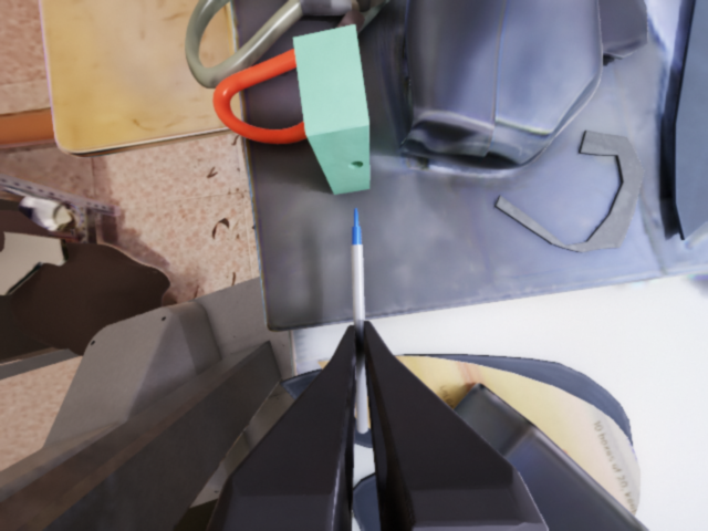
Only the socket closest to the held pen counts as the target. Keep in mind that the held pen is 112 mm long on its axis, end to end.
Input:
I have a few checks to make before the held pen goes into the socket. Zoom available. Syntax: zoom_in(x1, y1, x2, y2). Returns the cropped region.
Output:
zoom_in(290, 130, 430, 270)
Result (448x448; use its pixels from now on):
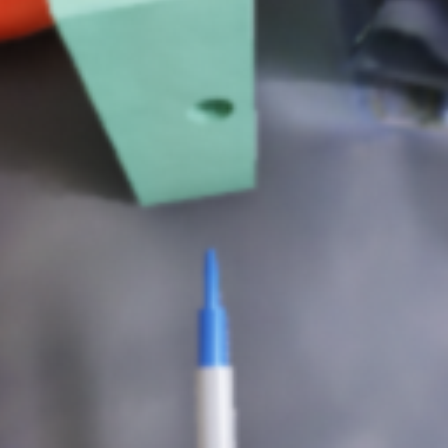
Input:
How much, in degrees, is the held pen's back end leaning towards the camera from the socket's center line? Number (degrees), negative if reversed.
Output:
-4
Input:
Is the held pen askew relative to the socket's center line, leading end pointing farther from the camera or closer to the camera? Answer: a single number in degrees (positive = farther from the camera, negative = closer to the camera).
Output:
-4
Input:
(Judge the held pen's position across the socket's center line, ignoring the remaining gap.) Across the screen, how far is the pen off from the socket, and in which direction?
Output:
3.0 mm to the left
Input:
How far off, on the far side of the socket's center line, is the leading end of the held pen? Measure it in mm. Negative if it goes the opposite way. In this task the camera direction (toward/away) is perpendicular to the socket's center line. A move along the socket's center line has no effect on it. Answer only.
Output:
-0.4
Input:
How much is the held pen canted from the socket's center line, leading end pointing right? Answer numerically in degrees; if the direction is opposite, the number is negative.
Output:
6
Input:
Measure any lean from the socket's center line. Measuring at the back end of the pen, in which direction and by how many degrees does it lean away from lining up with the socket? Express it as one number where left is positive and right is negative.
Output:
+6°
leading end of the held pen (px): (210, 250)
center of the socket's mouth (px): (210, 111)
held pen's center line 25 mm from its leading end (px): (215, 413)
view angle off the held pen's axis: 78°
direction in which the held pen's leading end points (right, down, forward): [-0.03, -1.00, -0.04]
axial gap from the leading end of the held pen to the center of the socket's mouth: 21.5 mm
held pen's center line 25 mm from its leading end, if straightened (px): (232, 412)
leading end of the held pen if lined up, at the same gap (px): (229, 247)
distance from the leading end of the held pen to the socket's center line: 3.0 mm
